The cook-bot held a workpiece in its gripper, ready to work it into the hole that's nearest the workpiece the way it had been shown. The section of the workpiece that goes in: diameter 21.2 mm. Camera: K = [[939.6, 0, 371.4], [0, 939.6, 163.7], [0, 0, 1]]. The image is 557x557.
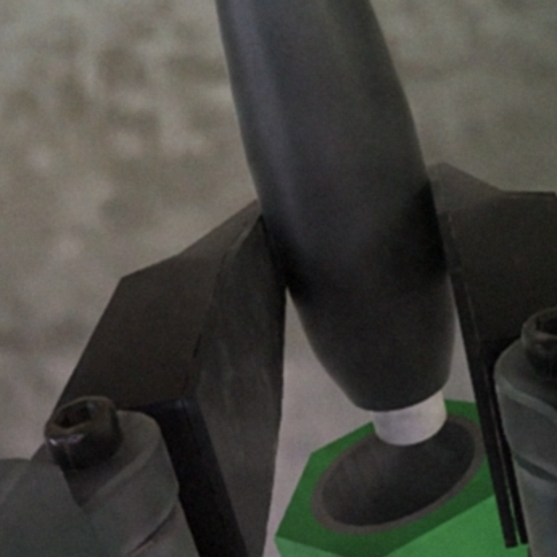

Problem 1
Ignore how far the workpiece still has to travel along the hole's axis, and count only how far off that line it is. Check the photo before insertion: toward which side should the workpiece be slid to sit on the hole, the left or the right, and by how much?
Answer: The left, 4 mm
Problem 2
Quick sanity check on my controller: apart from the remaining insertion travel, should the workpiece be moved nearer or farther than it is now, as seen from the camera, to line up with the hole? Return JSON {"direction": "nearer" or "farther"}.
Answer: {"direction": "nearer"}
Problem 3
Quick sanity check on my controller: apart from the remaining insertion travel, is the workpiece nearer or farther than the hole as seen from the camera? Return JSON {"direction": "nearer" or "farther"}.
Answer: {"direction": "farther"}
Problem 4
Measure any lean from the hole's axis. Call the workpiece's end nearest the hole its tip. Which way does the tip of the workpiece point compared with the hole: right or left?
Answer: Left
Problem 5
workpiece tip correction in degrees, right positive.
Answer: 6
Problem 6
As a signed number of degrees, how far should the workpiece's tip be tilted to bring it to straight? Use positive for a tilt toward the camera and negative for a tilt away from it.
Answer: +6°
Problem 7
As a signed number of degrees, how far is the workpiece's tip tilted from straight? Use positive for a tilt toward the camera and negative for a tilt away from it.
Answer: -6°
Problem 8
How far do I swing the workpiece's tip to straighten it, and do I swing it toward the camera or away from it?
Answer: 6°, toward the camera
